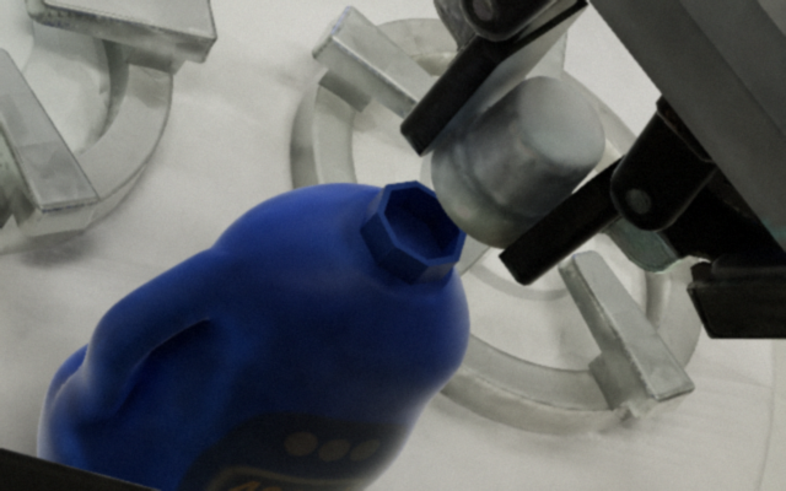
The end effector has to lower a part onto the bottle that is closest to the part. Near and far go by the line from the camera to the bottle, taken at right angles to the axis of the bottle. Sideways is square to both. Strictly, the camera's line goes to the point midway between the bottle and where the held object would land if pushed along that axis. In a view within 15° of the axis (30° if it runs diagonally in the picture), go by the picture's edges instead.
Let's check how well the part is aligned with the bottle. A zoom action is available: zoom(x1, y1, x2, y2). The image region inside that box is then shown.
zoom(250, 0, 670, 420)
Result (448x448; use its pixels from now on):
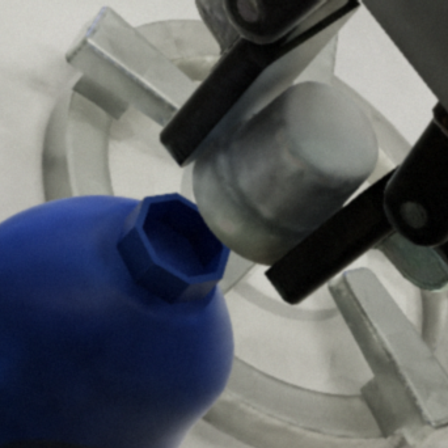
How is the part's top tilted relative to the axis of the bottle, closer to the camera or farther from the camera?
closer
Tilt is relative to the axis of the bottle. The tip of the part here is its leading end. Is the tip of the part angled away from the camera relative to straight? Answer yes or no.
yes
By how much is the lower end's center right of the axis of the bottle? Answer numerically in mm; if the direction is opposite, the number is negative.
4.5
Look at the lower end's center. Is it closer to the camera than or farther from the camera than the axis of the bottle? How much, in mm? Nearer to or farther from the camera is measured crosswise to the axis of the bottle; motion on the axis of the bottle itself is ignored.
closer, 5.8 mm
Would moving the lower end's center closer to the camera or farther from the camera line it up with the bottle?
farther
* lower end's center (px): (254, 202)
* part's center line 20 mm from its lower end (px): (318, 141)
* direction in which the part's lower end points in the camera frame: [-0.47, 0.46, 0.75]
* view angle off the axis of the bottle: 49°
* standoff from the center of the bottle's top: 21.4 mm
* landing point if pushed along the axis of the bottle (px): (187, 271)
